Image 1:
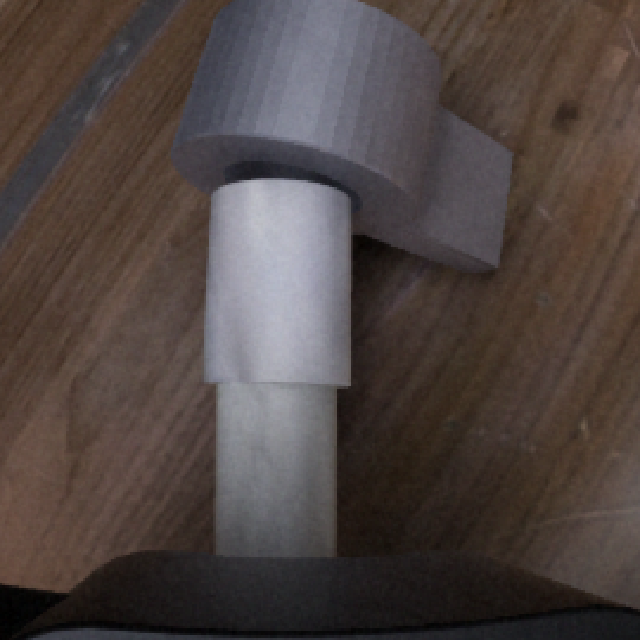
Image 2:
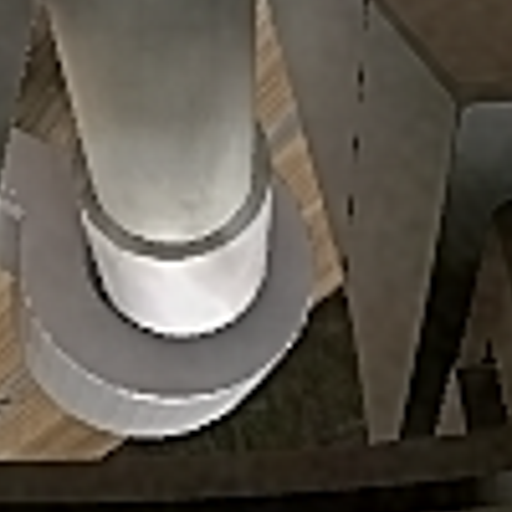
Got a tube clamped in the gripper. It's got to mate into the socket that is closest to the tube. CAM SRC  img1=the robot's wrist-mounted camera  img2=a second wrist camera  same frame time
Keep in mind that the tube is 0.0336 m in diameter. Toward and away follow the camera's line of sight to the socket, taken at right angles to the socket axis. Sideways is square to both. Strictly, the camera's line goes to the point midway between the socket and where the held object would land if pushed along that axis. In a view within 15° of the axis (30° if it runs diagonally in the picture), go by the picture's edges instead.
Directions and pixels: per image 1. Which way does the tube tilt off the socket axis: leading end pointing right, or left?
left

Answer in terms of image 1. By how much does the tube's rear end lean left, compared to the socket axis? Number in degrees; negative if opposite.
-12
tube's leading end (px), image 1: (281, 200)
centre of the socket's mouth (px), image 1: (292, 191)
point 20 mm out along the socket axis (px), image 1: (273, 269)
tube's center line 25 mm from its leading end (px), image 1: (278, 303)
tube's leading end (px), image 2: (182, 255)
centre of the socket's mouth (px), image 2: (169, 253)
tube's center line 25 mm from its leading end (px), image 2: (177, 209)
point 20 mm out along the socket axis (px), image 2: (185, 217)
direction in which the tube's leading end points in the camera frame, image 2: [0.06, 0.54, 0.84]
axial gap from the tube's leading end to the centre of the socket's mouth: 3.5 mm
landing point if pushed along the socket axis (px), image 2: (179, 261)
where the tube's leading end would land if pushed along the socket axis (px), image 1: (284, 186)

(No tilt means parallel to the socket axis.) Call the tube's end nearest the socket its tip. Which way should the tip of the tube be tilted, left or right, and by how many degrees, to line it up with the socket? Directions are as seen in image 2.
Left, 11 degrees

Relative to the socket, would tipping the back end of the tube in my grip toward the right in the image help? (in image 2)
Yes
